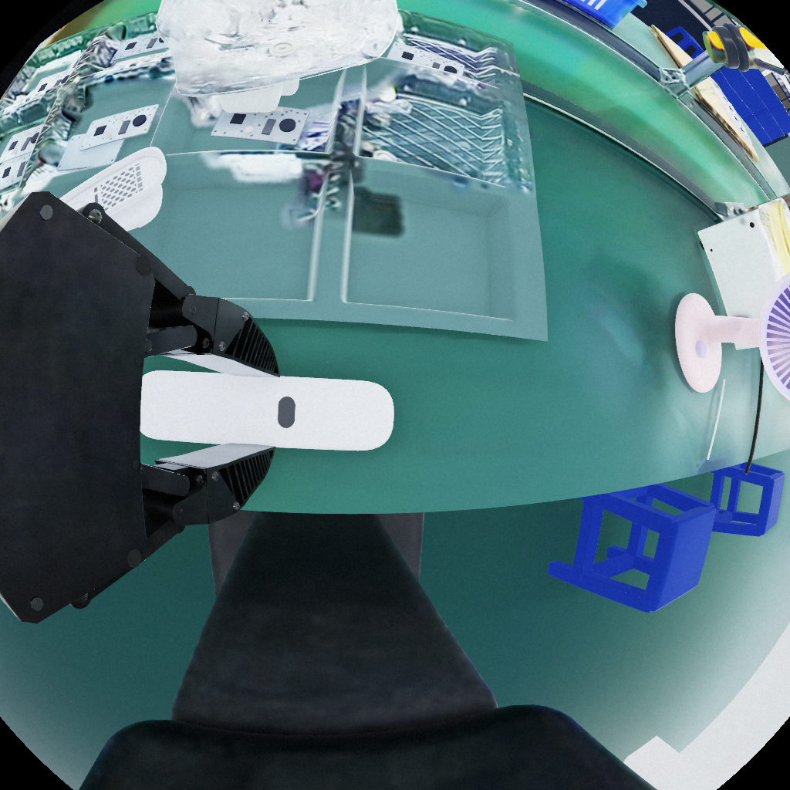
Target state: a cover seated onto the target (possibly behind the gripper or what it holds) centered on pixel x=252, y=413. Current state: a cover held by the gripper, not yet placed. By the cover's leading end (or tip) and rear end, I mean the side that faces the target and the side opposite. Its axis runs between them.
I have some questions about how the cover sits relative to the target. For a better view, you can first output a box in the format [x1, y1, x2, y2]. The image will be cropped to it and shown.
[40, 210, 450, 620]
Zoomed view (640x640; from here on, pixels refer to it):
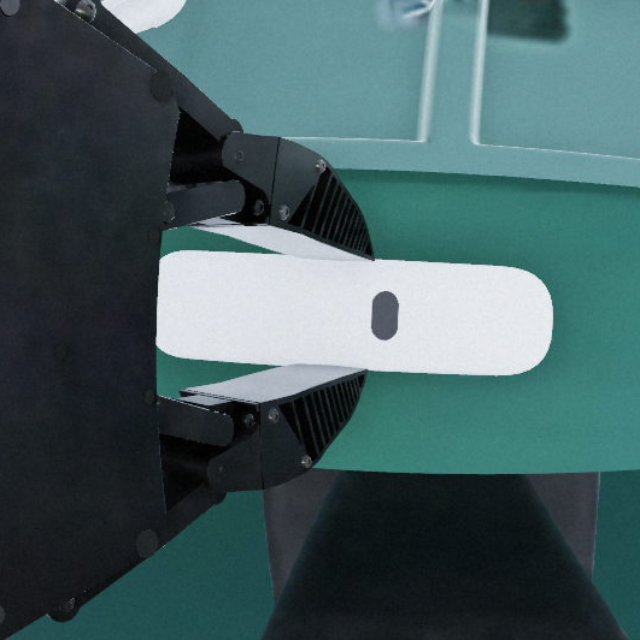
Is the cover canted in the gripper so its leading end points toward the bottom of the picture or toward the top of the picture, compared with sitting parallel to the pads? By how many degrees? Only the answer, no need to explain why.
0.3° down
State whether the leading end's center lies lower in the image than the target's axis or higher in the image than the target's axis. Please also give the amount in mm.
1.8 mm higher
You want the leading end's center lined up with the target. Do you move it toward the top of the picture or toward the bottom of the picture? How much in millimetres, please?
1.8 mm down
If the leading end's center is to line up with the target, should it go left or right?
Left
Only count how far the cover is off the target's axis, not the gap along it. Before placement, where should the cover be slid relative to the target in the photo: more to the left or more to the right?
It should be slid more to the left.
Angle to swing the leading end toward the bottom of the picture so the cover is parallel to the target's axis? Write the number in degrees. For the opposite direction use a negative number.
-1.3
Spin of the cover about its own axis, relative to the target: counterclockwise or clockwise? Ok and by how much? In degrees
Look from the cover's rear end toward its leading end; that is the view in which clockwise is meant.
0.3° clockwise
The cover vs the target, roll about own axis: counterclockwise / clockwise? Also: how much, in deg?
0.3° clockwise
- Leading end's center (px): (336, 312)
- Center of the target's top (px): (331, 317)
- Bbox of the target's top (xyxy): [146, 259, 540, 374]
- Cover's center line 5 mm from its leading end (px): (333, 312)
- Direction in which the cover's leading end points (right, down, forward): [-0.21, 0.03, 0.98]
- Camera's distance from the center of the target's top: 20.0 cm
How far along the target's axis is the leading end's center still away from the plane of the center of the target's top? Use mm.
Can't tell exactly from nearly end-on: roughly 0 to 19 mm. A look from the side would settle it.
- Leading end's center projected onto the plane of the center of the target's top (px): (337, 312)
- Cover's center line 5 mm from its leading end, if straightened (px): (334, 313)
